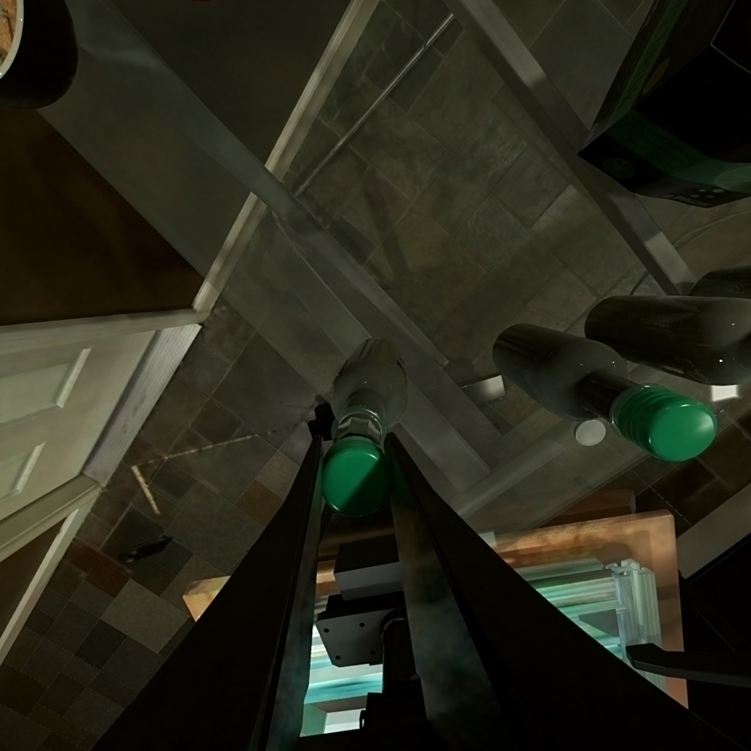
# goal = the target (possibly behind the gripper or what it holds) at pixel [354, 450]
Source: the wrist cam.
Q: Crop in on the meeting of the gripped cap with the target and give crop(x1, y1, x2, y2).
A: crop(290, 380, 420, 510)
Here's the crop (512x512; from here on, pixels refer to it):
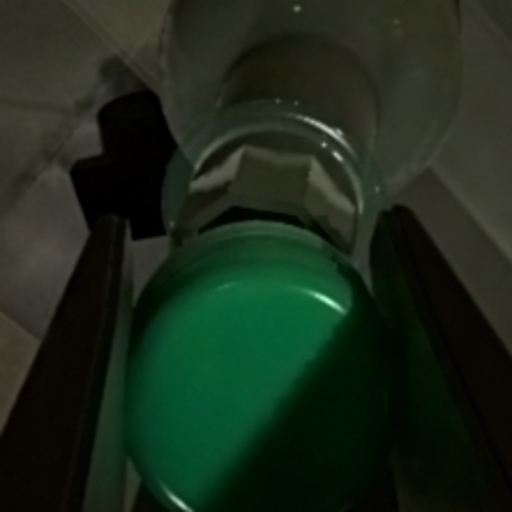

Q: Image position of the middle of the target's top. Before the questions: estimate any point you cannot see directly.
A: (254,279)

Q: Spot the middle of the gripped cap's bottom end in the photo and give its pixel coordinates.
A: (254,347)

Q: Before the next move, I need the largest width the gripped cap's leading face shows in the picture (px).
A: 259 px

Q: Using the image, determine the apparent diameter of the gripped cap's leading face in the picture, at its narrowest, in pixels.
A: 249 px

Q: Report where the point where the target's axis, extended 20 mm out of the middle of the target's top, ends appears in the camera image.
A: (226,388)

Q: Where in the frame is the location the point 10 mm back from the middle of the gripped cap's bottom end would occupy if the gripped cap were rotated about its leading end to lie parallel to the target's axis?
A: (240,406)

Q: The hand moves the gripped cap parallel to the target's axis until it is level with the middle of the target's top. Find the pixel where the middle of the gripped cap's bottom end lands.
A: (263,309)

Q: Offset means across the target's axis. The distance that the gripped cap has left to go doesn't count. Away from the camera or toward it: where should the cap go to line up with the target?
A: Toward it

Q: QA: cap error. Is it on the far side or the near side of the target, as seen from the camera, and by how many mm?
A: Far side, 3.2 mm

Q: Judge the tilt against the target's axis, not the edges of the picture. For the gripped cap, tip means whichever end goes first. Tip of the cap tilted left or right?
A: Left

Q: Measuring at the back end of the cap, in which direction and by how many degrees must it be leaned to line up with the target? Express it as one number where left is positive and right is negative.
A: +7°

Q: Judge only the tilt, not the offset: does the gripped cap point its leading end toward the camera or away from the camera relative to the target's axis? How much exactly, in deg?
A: Away, 16 degrees
